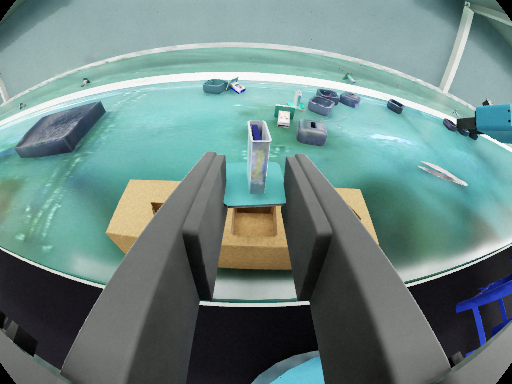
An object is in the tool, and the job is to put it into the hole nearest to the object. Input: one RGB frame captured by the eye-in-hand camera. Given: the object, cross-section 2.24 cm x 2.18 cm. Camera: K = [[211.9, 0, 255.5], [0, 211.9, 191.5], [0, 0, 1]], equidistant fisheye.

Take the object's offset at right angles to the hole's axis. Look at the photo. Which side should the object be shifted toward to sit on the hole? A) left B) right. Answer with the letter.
B
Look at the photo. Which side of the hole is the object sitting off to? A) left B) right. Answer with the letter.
A
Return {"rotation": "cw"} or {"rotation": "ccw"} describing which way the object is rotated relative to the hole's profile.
{"rotation": "ccw"}
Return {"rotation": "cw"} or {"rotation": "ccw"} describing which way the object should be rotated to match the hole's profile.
{"rotation": "cw"}
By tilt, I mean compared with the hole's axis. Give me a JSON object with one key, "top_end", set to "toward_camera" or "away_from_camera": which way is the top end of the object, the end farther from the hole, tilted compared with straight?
{"top_end": "away_from_camera"}
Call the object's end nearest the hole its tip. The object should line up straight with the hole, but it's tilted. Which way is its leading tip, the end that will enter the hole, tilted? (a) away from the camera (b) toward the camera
b
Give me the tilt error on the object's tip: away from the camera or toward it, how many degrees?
Toward the camera, 4°
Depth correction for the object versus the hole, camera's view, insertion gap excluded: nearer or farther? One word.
farther
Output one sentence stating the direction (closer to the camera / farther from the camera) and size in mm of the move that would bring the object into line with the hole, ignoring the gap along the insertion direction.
Move it 10.3 mm farther from the camera.
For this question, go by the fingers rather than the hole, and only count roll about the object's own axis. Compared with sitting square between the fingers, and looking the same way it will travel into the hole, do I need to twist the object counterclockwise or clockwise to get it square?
clockwise
